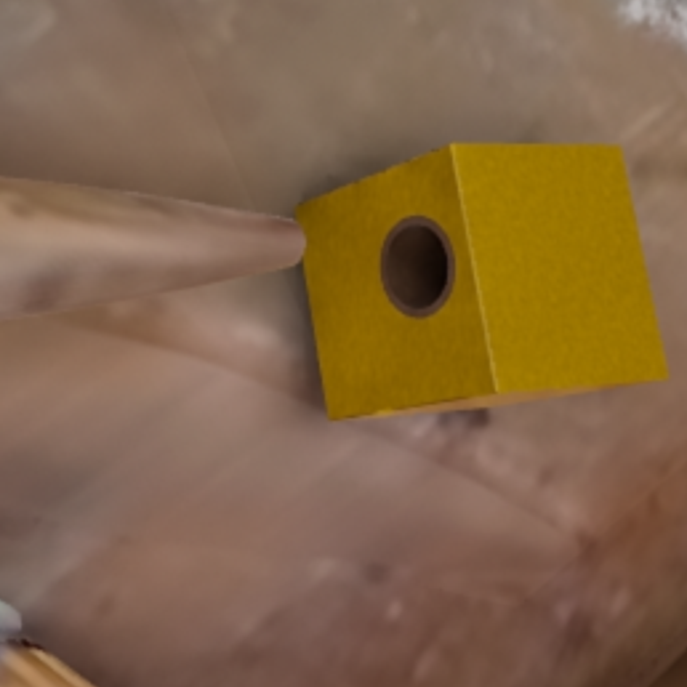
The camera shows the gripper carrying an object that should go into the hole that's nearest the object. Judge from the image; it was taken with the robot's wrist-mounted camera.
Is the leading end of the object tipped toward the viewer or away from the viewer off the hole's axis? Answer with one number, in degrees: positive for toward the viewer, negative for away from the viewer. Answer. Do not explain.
1
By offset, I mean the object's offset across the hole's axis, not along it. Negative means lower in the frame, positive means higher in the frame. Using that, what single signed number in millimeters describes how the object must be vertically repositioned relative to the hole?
-5 mm
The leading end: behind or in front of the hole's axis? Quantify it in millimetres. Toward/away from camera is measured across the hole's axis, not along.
0 mm
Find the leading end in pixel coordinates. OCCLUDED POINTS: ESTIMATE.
(299, 242)
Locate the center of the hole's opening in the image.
(416, 266)
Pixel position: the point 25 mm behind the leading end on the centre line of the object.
(181, 244)
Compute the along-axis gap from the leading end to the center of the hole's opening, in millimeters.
27
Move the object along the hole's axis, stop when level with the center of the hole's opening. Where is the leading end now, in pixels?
(415, 239)
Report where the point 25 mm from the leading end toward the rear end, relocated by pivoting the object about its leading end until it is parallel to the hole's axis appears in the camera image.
(182, 245)
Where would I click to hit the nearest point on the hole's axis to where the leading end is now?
(300, 270)
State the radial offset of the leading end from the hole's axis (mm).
5
